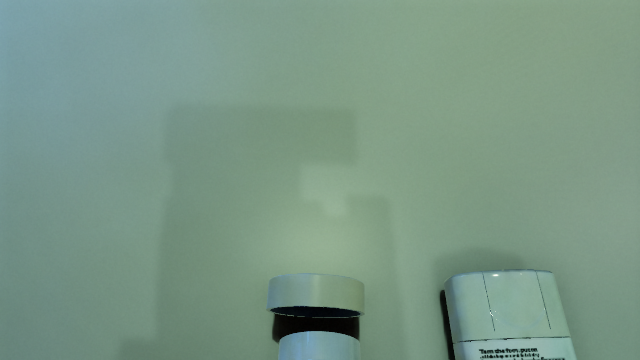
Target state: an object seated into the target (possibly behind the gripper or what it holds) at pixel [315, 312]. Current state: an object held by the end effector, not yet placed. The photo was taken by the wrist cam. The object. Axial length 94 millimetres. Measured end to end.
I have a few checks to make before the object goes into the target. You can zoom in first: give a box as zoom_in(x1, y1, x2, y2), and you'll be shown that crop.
zoom_in(260, 190, 430, 360)
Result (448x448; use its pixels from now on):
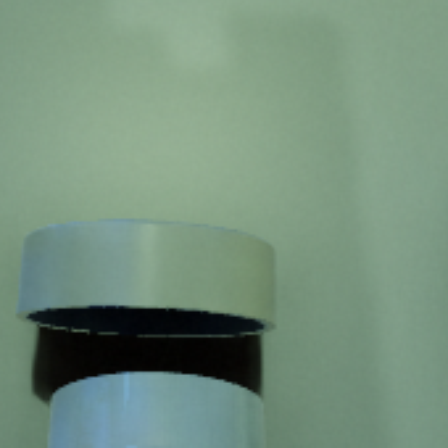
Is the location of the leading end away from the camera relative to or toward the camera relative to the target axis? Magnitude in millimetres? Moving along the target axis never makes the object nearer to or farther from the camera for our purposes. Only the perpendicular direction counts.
Hard to tell from this view: probably between 12.0 mm toward and 3.0 mm away. I'd look again from closer, or from another side.
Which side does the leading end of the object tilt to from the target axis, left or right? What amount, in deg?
left, 1°
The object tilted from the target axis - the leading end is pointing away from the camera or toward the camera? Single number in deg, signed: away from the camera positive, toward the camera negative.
13
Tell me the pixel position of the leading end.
(157, 405)
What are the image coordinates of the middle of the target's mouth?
(146, 322)
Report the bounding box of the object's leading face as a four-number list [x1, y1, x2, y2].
[51, 372, 262, 434]
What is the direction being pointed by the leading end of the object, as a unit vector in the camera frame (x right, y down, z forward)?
[0.02, -0.79, 0.61]
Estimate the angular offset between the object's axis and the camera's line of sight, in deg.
74°
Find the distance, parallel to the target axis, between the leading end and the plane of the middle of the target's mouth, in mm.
11.7 mm
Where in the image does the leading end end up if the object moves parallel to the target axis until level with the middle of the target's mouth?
(160, 322)
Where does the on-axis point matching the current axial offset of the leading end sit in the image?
(142, 405)
